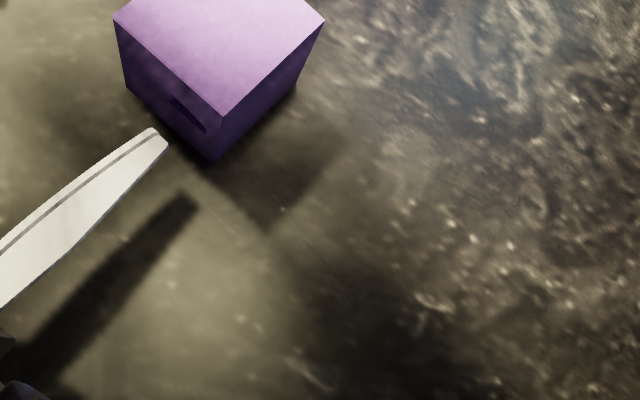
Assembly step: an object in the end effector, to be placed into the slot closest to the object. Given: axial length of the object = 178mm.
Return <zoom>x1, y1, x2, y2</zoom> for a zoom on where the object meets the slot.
<zoom>30, 30, 280, 280</zoom>
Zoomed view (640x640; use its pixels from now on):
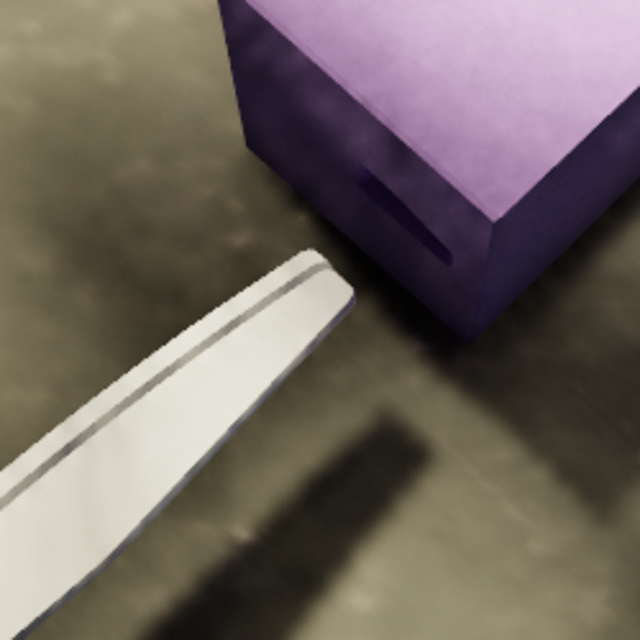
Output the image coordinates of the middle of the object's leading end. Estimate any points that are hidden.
(333, 273)
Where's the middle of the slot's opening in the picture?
(404, 215)
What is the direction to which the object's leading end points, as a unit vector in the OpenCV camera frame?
[0.61, -0.68, 0.41]
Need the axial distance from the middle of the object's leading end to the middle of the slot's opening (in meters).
0.0095
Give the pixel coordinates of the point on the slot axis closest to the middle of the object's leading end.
(338, 275)
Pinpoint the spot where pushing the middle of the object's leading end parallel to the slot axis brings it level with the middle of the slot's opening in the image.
(399, 212)
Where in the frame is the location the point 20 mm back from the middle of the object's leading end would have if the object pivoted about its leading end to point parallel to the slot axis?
(183, 411)
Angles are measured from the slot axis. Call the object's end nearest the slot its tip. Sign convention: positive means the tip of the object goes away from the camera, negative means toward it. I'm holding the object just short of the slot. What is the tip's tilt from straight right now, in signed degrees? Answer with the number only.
3
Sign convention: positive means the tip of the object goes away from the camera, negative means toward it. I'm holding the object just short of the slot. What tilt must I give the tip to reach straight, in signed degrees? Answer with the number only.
-3
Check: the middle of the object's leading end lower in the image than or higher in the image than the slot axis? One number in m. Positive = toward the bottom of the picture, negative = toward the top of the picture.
-0.0005
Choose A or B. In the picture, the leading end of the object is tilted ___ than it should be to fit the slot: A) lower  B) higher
A
